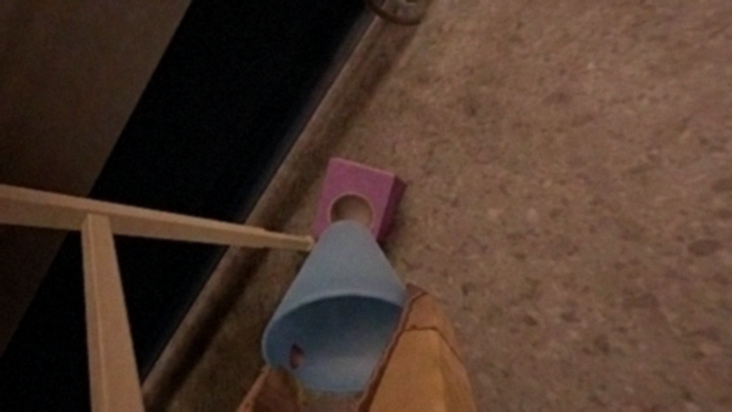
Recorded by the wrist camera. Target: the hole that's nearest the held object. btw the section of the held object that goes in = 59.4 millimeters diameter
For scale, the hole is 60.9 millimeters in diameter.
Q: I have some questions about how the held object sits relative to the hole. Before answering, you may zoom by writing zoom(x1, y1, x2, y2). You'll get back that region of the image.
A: zoom(190, 112, 490, 412)
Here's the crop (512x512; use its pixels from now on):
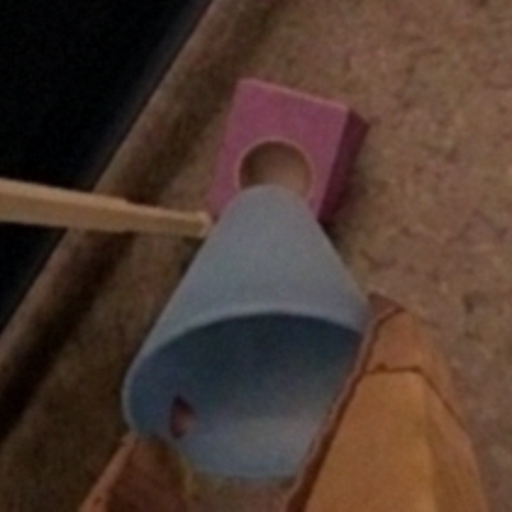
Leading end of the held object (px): (267, 219)
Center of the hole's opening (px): (275, 177)
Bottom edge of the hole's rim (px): (275, 213)
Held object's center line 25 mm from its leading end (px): (267, 254)
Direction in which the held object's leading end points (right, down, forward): [-0.07, -0.48, 0.87]
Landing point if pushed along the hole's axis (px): (292, 160)
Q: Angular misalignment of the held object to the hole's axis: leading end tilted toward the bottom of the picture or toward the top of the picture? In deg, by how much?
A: 17° up
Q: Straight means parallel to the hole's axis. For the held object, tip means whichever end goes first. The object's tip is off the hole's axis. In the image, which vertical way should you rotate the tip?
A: Down
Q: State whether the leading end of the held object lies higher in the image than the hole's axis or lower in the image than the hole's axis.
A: Higher
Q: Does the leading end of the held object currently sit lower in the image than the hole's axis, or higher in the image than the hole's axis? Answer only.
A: Higher
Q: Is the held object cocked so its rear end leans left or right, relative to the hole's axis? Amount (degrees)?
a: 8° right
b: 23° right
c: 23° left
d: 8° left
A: a
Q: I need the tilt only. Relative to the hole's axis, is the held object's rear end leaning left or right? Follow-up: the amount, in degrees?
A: 8° right
